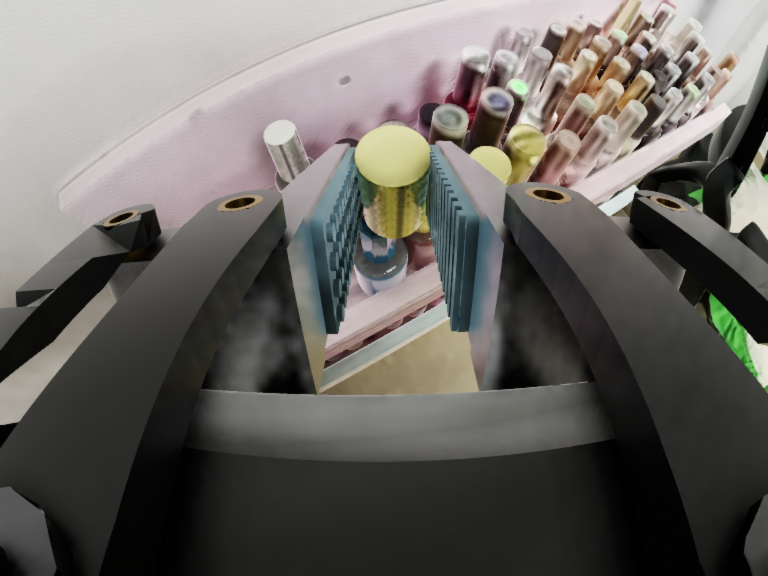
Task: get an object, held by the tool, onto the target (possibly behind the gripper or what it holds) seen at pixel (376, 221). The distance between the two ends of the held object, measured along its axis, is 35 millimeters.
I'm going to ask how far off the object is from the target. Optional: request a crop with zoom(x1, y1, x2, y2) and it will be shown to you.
zoom(280, 100, 480, 300)
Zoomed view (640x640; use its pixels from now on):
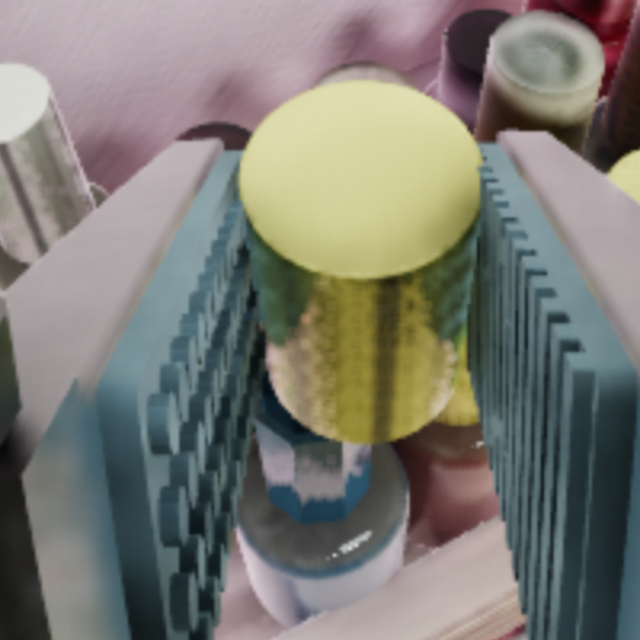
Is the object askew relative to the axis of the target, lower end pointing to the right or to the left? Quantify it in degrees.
right, 0.8°
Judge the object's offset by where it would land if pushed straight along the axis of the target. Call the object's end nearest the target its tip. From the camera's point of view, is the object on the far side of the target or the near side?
The near side
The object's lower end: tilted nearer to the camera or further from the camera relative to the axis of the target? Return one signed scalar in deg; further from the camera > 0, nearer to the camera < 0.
0.6
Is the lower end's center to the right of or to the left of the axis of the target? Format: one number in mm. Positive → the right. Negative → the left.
6.5
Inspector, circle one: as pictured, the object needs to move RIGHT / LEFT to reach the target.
Left
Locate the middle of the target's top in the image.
[309, 387]
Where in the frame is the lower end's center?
[364, 356]
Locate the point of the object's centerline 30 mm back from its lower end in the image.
[362, 205]
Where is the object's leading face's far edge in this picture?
[360, 272]
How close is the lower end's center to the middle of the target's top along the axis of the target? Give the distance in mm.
22.2 mm
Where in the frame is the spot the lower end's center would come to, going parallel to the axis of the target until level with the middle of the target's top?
[363, 435]
